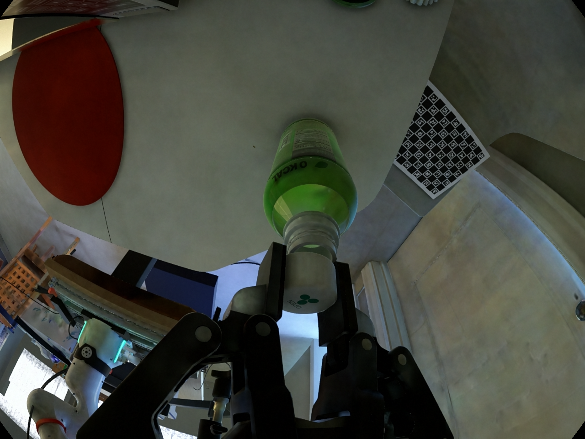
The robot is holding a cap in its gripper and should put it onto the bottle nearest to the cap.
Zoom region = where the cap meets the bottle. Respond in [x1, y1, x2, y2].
[240, 230, 360, 350]
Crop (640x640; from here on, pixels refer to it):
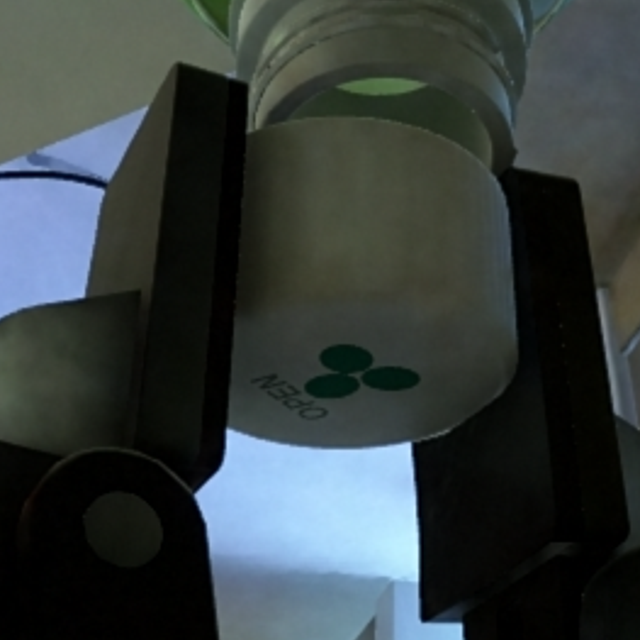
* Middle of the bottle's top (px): [383, 163]
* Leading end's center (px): [341, 212]
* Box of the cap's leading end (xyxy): [176, 109, 506, 297]
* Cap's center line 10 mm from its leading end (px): [340, 307]
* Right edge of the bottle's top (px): [515, 161]
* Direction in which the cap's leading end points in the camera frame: [0.04, -0.69, 0.72]
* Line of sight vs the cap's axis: 55°
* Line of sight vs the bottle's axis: 44°
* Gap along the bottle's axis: 7 mm
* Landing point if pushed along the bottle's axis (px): [342, 161]
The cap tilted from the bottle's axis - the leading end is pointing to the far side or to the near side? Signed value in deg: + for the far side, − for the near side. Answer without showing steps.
-10
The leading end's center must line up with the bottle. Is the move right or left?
Right
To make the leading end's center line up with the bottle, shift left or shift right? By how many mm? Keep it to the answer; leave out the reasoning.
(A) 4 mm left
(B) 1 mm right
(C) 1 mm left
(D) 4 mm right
D
